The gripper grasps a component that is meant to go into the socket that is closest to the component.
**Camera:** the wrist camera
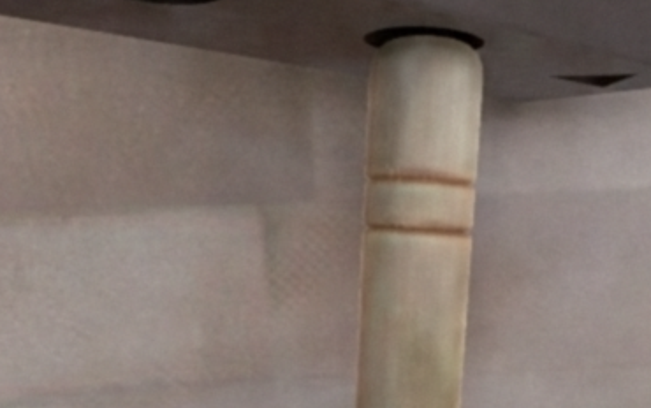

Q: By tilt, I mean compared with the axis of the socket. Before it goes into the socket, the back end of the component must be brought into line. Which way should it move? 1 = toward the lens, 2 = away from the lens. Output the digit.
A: 2
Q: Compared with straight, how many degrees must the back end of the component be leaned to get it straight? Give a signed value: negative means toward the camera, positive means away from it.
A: +5°
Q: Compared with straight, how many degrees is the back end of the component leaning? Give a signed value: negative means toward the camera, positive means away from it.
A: -5°
